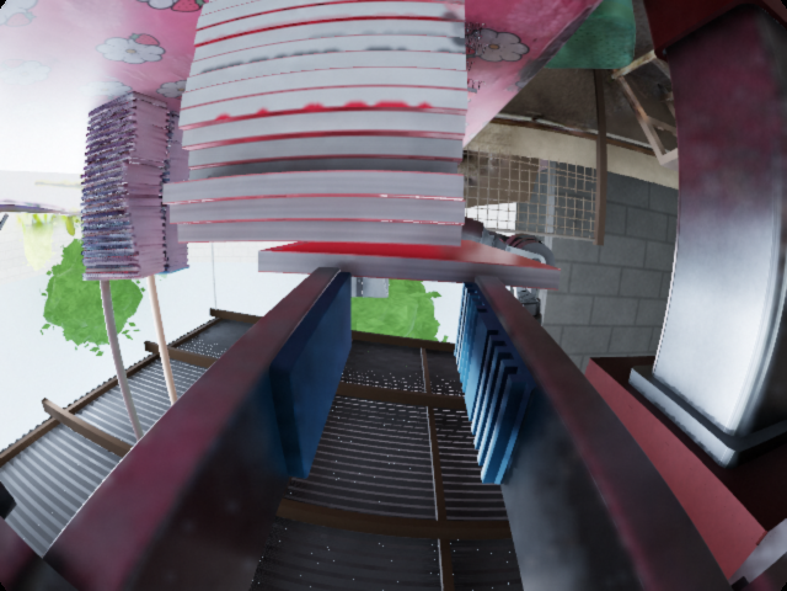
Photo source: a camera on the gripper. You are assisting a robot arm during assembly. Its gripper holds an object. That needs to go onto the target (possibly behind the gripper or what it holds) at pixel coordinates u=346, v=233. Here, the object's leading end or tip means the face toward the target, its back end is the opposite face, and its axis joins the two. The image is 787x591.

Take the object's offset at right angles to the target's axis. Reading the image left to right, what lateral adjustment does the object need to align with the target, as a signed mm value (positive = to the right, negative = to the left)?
-27.2 mm
